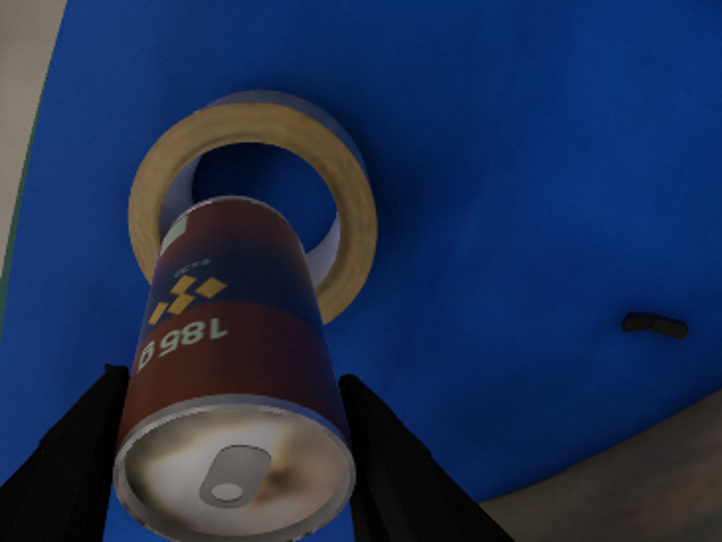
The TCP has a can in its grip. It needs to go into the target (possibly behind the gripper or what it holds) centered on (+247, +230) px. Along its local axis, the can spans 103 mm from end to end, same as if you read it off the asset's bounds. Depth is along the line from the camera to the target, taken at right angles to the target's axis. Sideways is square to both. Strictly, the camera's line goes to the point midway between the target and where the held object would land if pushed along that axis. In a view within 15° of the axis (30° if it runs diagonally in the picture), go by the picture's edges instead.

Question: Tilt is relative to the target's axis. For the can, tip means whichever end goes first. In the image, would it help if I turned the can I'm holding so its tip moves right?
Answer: Yes

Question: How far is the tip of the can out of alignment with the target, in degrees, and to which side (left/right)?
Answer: 12 degrees, left
